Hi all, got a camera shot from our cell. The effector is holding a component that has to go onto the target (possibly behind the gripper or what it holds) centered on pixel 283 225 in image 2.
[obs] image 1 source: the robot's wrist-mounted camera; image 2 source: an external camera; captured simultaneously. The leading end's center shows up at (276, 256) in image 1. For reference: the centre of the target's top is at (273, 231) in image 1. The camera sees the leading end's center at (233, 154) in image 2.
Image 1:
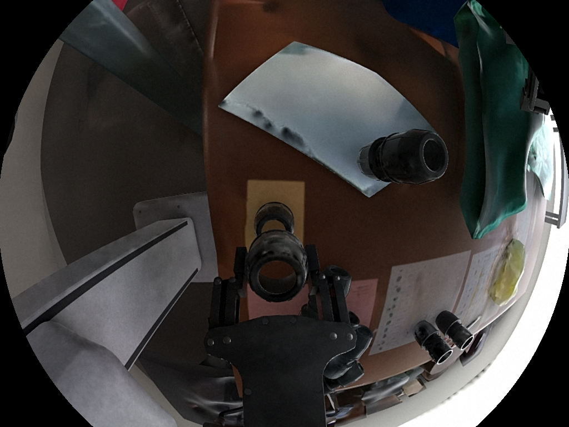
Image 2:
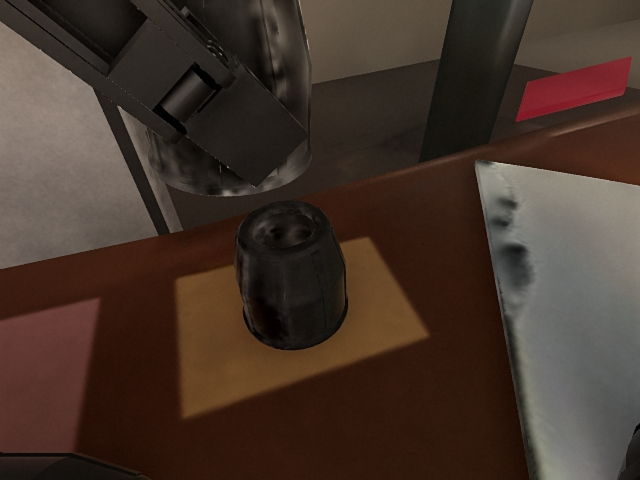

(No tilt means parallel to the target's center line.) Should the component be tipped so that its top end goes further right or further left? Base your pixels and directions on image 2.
left
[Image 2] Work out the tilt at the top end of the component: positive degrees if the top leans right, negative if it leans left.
+6°
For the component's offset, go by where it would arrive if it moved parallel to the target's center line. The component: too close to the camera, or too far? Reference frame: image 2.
Too close
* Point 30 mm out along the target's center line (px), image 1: (273, 242)
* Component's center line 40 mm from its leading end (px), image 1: (277, 275)
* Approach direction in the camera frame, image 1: [-0.04, -0.19, 0.98]
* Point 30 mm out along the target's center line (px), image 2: (272, 150)
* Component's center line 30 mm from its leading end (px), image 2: (221, 43)
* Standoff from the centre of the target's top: 3.3 cm
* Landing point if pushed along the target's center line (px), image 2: (252, 237)
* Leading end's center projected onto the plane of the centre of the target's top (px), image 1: (276, 243)
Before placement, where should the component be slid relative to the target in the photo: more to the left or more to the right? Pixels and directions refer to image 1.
It should be slid more to the left.
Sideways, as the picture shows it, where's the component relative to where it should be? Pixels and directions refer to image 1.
Too far right
